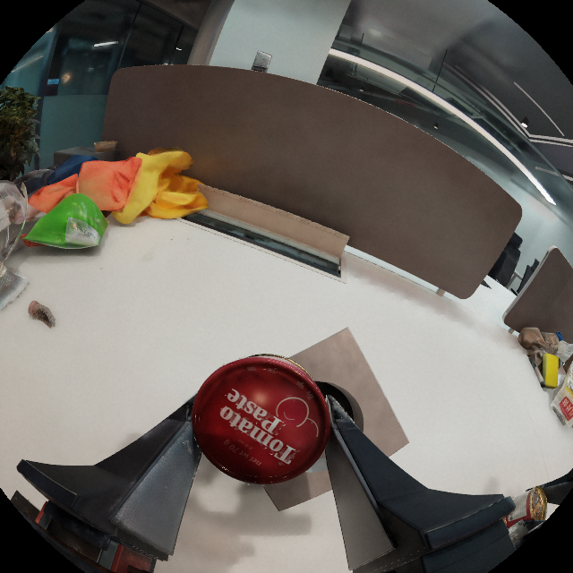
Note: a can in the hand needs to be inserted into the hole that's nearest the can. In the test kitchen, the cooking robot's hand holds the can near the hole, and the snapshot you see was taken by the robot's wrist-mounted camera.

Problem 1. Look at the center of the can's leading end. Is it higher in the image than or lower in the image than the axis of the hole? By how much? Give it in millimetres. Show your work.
Leading end at [267, 405], hole at [317, 428]
Gap along the axis ≈ 14.5 mm
Pushed straight in, it lands at [269, 402]
Its miss has a component of 26.1 px toward the top of the picture
Scale that way ≈ 1.67 px/mm
Offset = 26.1 / 1.67 = 15.6 mm
So: 15.6 mm higher
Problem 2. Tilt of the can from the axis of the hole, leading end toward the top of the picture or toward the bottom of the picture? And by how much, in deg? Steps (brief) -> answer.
Leading end at [267, 405]
30 mm back along its center line: [260, 420]
If it were straight, that would be at [260, 413]
The difference has a component of 7.9 px toward the bottom of the picture
At about 2.42 px/mm, that's 7.9 / 2.42 = 3.3 mm
Its rear end leans asin(3.3 / 30) = 6° that way, so its leading end points toward the top of the picture
So: 6 deg up
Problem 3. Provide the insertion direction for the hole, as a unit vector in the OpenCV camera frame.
[0.00, 0.38, 0.93]
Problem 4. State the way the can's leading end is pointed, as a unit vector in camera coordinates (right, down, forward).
[0.00, 0.27, 0.96]
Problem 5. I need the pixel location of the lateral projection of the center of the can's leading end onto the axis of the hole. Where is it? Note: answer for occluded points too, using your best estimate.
[320, 433]
